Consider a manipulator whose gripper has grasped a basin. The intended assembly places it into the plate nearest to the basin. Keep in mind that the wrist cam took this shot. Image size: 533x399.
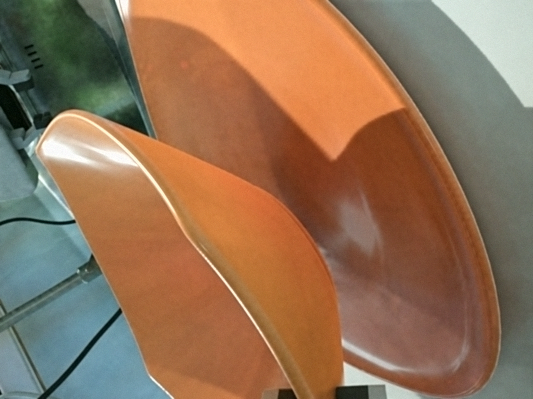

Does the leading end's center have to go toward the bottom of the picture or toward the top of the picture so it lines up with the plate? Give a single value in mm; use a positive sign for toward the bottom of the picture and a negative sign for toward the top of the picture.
-30.8
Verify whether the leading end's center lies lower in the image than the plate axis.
Yes
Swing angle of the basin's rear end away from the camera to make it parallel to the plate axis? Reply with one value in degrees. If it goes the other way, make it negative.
4
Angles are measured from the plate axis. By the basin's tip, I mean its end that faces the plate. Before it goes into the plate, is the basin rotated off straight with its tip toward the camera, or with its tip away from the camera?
It's rotated with its tip away from the camera.
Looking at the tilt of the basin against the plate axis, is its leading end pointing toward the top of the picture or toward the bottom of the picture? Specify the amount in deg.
Down, 3°
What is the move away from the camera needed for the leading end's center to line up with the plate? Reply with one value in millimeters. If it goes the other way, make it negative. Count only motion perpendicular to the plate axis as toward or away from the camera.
4.2
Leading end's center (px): (274, 259)
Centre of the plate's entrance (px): (260, 193)
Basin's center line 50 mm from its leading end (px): (189, 319)
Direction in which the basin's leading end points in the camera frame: [0.75, -0.45, 0.48]
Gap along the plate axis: 16.8 mm
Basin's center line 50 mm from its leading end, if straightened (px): (191, 324)
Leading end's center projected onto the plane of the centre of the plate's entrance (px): (299, 240)
